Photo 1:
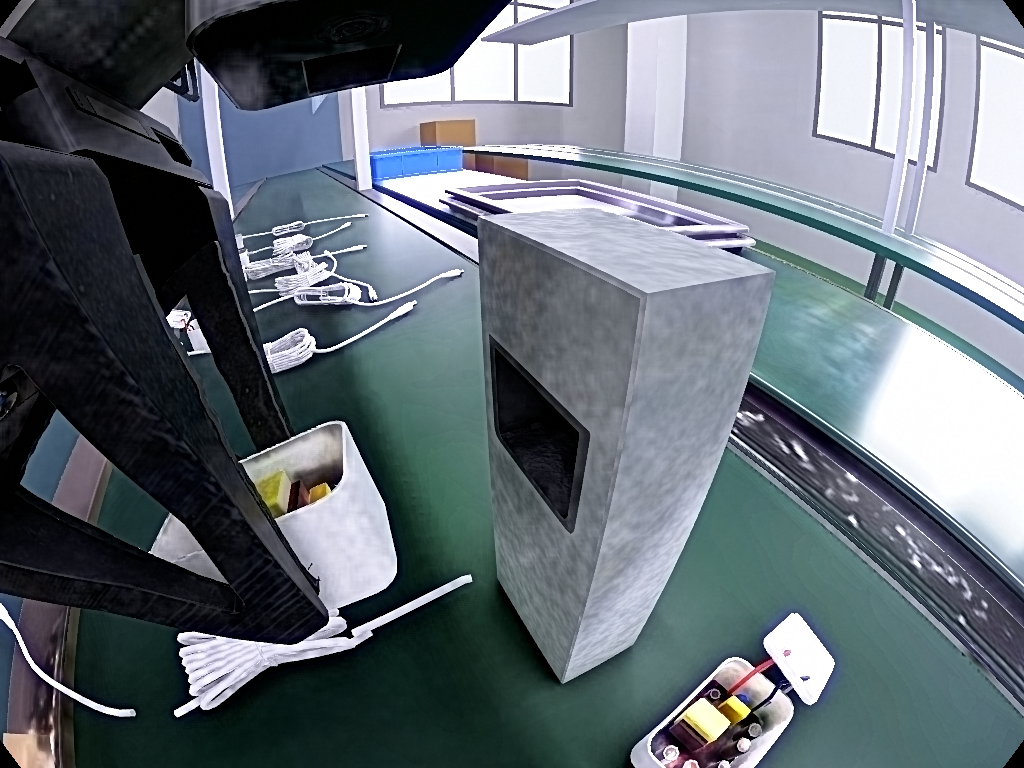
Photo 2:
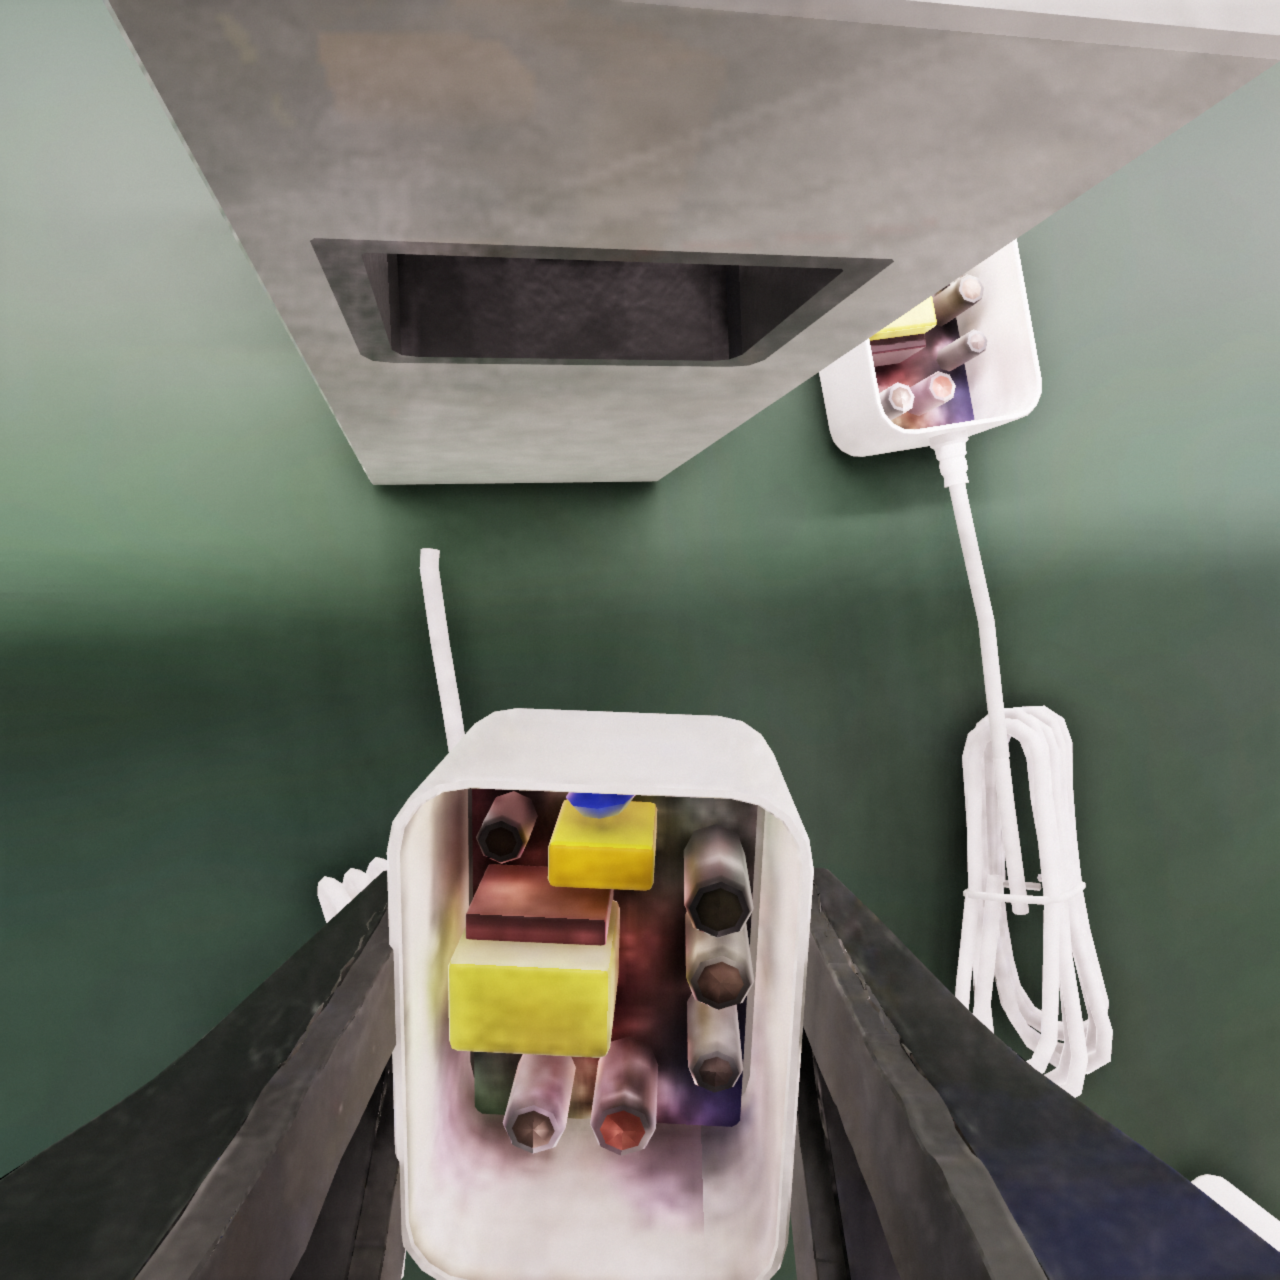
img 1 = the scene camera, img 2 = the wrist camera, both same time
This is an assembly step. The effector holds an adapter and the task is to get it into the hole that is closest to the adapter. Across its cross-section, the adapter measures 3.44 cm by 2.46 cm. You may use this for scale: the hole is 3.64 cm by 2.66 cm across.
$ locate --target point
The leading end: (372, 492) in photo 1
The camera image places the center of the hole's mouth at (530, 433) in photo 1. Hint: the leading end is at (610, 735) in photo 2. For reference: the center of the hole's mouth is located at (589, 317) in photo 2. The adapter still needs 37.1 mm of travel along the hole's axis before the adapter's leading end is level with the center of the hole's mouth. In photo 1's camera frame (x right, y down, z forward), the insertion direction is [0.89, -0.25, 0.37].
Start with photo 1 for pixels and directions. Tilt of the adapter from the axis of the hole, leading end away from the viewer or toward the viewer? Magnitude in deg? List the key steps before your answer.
Leading end at (372, 492)
50 mm back along its center line: (188, 567)
If it were straight, that would be at (164, 549)
The difference has a component of 14.1 px away from the viewer
At about 1.87 px/mm, that's 14.1 / 1.87 = 7.5 mm
Its back end leans asin(7.5 / 50) = 9° that way, so its leading end points toward the viewer
=> 9° toward
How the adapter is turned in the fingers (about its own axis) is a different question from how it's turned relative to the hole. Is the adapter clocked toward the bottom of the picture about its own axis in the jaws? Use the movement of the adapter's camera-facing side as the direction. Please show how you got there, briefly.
Across its leading end, its midline runs from (347, 444) to (396, 533)
Square in the fingers, that would run from (347, 446) to (395, 531)
So it's rolled about 3° toward the top of the picture
=> No
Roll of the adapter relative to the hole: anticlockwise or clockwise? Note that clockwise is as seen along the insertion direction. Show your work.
Across its leading end, its midline runs from (347, 444) to (396, 533)
Matched to the hole, that would run from (348, 452) to (393, 524)
So it's rolled about 14° anticlockwise
=> Anticlockwise
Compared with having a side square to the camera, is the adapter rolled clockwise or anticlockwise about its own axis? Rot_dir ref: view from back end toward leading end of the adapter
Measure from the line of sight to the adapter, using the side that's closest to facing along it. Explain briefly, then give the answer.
Across its leading end, its midline runs from (347, 444) to (396, 533)
Square to the camera, that would run from (349, 438) to (397, 544)
So it's rolled about 30° clockwise
=> Clockwise
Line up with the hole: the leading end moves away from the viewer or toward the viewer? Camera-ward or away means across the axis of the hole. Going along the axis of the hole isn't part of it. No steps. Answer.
Toward
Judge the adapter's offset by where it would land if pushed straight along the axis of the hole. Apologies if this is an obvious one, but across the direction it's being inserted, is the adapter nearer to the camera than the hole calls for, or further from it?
further
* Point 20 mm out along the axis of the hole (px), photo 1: (446, 460)
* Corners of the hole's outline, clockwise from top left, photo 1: (494, 347), (579, 433), (568, 525), (498, 432)
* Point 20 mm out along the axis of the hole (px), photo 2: (598, 545)
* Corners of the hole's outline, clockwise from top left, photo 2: (362, 252), (845, 269), (742, 361), (386, 356)
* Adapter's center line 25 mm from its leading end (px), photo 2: (605, 984)
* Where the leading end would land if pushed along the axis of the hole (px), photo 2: (593, 324)
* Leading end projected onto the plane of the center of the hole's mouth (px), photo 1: (531, 440)
